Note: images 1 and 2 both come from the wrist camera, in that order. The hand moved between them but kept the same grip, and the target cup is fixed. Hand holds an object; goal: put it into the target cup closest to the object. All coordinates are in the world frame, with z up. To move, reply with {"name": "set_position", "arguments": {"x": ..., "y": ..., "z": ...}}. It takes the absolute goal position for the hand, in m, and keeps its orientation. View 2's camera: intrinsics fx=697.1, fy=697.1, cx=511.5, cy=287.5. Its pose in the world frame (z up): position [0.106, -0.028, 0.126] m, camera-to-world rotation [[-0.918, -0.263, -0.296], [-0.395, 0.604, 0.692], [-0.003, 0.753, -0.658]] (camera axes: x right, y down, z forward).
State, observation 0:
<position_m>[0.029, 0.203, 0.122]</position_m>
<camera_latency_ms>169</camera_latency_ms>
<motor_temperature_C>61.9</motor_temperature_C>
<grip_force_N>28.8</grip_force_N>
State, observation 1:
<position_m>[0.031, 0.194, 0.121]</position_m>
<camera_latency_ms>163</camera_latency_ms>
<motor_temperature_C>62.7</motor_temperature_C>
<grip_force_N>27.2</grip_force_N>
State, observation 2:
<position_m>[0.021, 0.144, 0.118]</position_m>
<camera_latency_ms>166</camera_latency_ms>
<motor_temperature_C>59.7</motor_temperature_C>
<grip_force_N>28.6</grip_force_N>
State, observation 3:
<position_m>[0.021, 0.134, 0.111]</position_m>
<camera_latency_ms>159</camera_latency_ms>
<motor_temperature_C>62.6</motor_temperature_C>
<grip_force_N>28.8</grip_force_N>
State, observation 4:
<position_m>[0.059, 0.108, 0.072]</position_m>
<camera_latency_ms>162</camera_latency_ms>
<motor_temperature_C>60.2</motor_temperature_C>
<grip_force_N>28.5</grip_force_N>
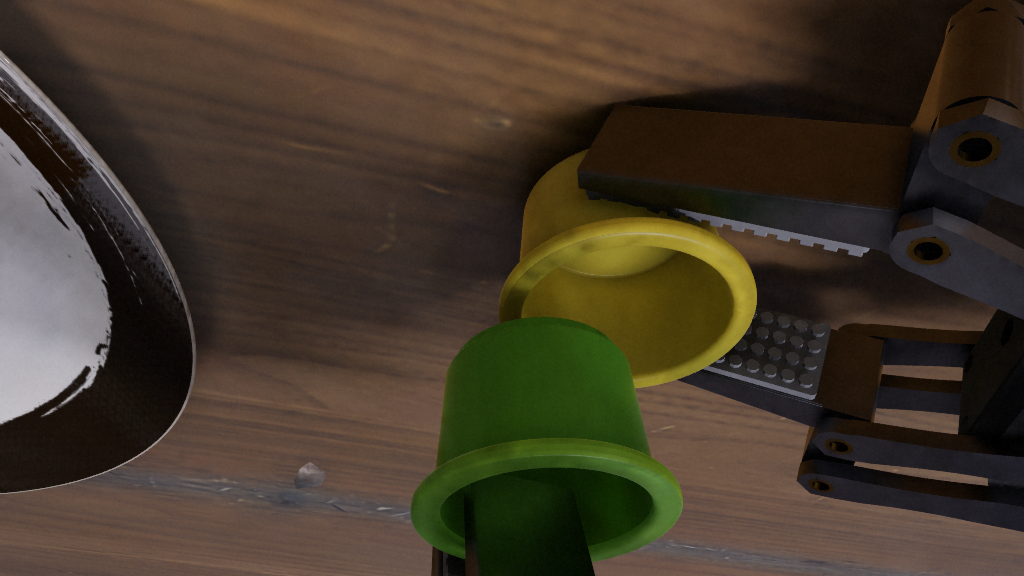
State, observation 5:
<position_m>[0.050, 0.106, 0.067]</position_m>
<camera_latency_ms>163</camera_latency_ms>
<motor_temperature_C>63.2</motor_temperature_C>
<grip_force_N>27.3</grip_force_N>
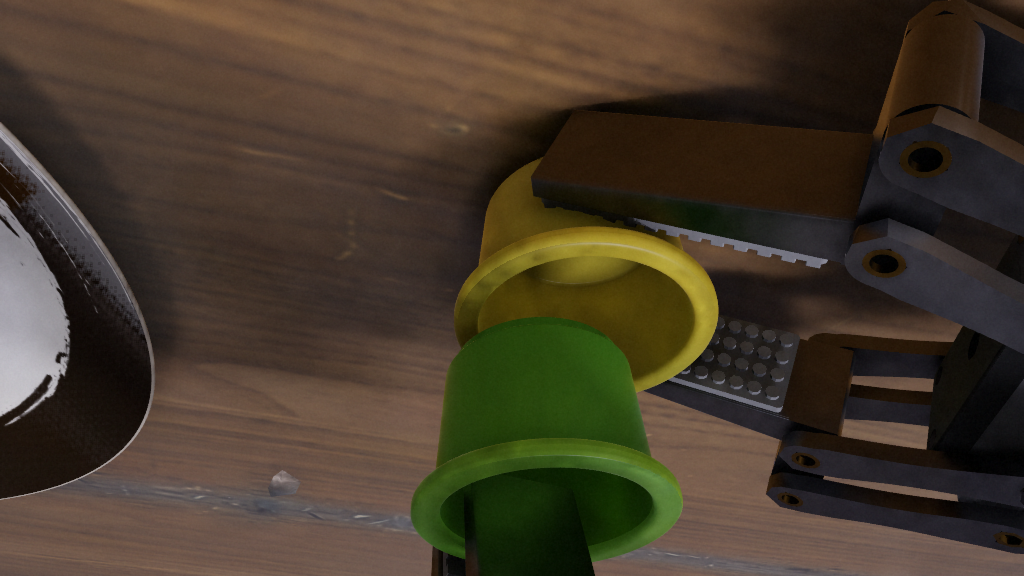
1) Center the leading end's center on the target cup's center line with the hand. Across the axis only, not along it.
{"name": "set_position", "arguments": {"x": 0.045, "y": 0.093, "z": 0.067}}
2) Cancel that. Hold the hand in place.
{"name": "set_position", "arguments": {"x": 0.050, "y": 0.106, "z": 0.067}}
